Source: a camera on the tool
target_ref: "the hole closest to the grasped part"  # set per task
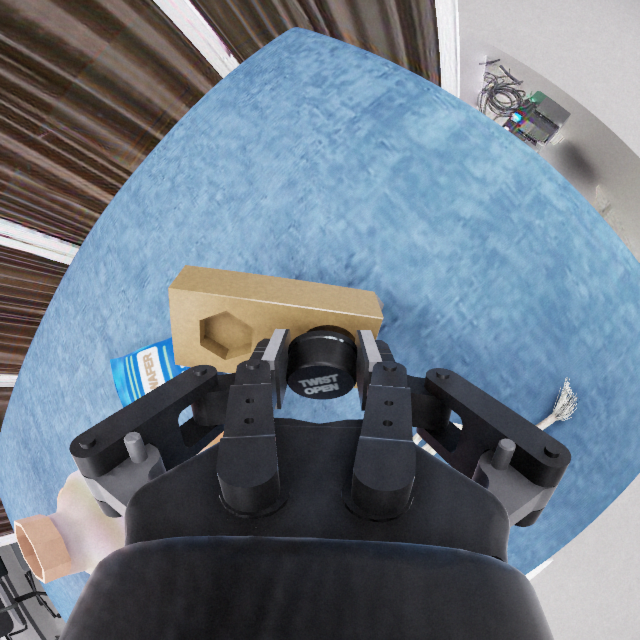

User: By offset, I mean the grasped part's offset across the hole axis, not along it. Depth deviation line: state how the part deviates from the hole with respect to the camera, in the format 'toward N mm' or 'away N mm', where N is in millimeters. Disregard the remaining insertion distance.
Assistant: toward 14.4 mm
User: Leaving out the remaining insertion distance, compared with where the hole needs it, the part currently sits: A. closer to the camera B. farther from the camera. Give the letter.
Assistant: A
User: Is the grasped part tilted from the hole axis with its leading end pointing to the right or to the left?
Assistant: right
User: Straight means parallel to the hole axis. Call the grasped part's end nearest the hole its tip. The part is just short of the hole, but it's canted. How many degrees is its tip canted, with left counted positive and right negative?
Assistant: -4°
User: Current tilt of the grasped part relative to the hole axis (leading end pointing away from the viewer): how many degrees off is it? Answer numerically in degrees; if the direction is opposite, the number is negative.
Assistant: -14
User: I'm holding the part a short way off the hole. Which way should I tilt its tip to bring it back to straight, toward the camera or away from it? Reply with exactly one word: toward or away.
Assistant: away
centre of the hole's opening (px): [326, 350]
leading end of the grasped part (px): [322, 353]
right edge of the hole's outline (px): [357, 348]
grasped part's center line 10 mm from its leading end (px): [322, 370]
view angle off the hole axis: 39°
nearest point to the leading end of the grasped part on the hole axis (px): [328, 374]
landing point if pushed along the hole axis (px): [321, 329]
